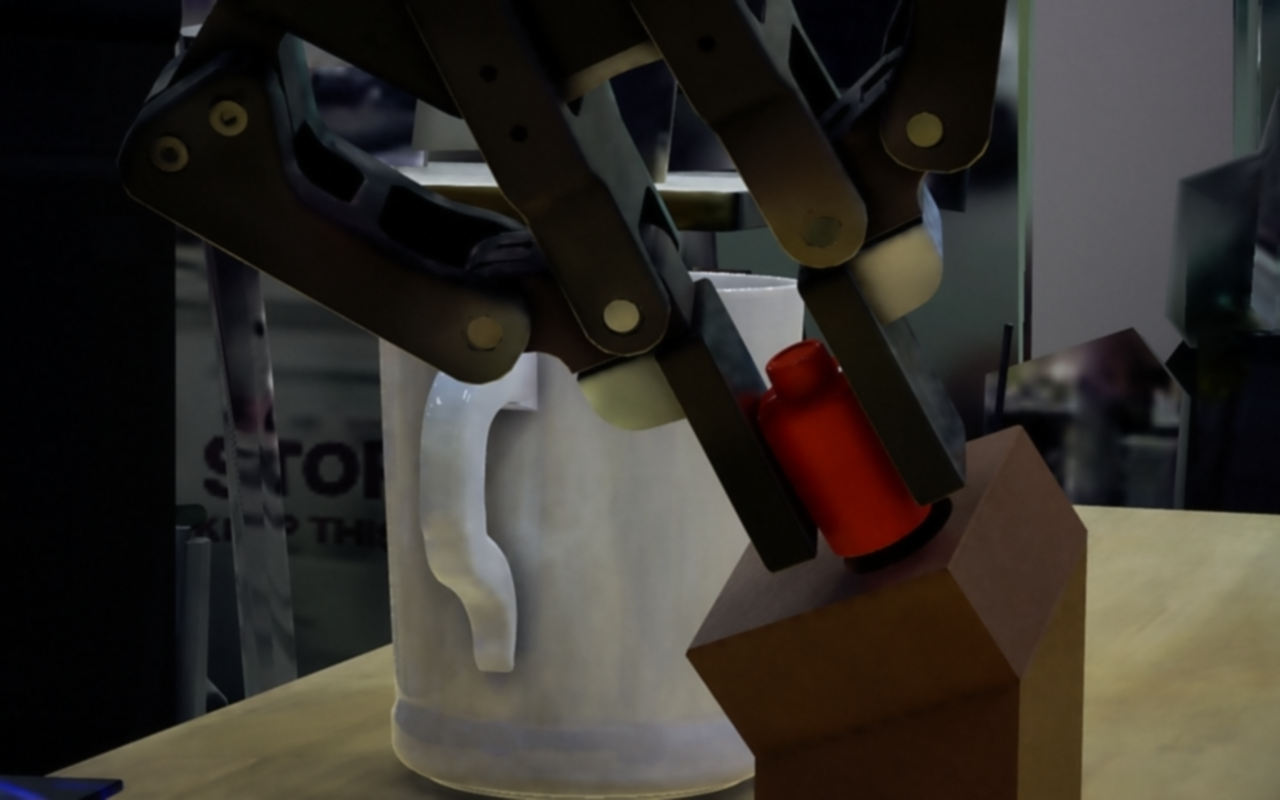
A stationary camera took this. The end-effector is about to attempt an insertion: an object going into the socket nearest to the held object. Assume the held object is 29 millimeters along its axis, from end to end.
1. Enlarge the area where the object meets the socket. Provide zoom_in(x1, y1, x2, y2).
zoom_in(700, 290, 1070, 660)
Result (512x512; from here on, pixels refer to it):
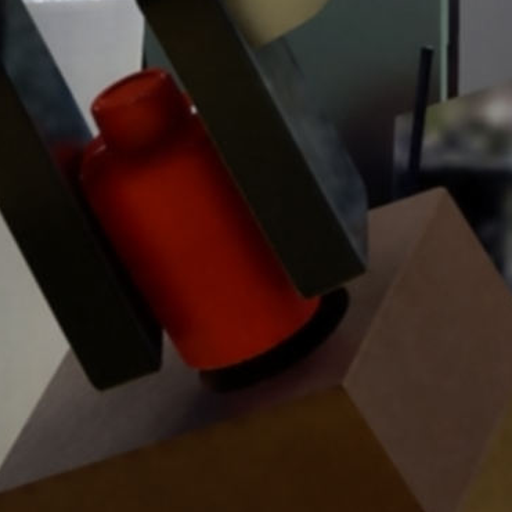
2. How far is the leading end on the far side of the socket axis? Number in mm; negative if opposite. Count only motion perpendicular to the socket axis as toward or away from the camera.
-3.4
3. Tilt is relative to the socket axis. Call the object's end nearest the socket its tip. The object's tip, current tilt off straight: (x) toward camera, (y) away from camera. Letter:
x
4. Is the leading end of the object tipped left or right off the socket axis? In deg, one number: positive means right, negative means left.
-5.5
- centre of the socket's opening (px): (273, 336)
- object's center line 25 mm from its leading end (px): (144, 118)
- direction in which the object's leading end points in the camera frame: [0.45, 0.85, 0.29]
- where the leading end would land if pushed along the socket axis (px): (269, 355)
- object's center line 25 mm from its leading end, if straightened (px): (124, 132)
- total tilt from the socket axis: 5.7°
